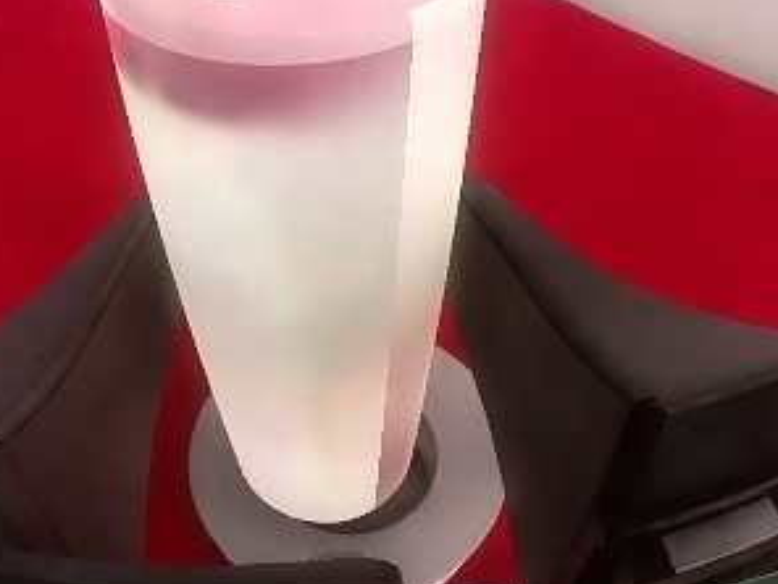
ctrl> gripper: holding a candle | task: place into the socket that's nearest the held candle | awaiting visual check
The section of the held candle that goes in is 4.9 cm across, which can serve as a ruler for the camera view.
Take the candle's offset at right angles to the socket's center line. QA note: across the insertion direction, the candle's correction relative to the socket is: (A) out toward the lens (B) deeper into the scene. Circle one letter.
A

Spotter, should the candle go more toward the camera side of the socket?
Yes

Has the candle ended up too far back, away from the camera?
Yes

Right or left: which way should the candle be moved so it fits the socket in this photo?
right

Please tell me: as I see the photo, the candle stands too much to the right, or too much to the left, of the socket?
Too much to the left

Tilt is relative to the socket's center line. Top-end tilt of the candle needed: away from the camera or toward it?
The top end needs tilting 2° toward the camera.
